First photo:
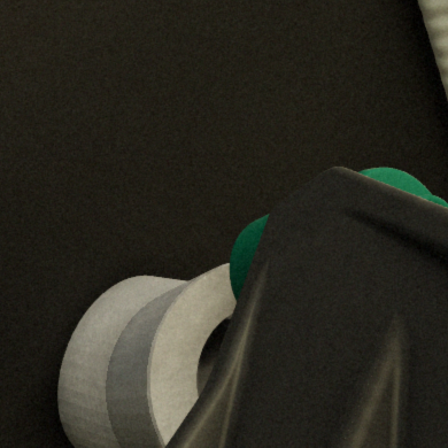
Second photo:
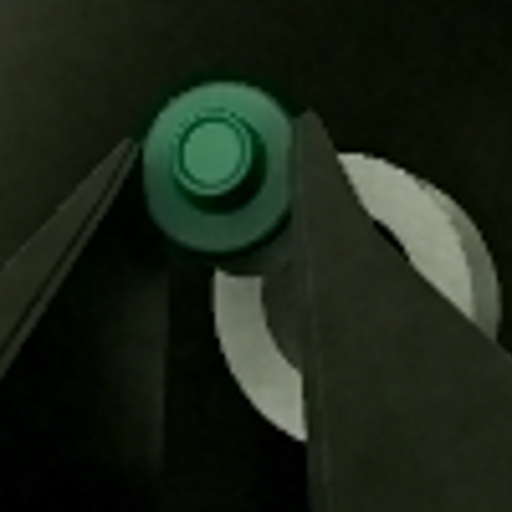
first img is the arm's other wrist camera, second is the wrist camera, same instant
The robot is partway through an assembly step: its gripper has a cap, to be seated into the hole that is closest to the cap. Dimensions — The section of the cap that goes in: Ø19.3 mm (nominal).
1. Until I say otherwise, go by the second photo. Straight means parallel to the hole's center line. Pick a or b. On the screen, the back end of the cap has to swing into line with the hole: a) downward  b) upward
a
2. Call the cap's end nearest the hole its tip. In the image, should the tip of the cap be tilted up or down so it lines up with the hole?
up
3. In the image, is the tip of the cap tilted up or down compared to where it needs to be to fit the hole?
down
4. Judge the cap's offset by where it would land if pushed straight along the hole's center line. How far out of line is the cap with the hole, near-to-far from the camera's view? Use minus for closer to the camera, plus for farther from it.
+10.1 mm
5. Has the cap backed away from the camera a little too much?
Yes
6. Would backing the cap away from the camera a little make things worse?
Yes
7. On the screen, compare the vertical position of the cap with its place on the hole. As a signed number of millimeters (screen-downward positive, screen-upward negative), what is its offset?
-9.2 mm
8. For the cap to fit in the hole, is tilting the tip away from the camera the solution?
No
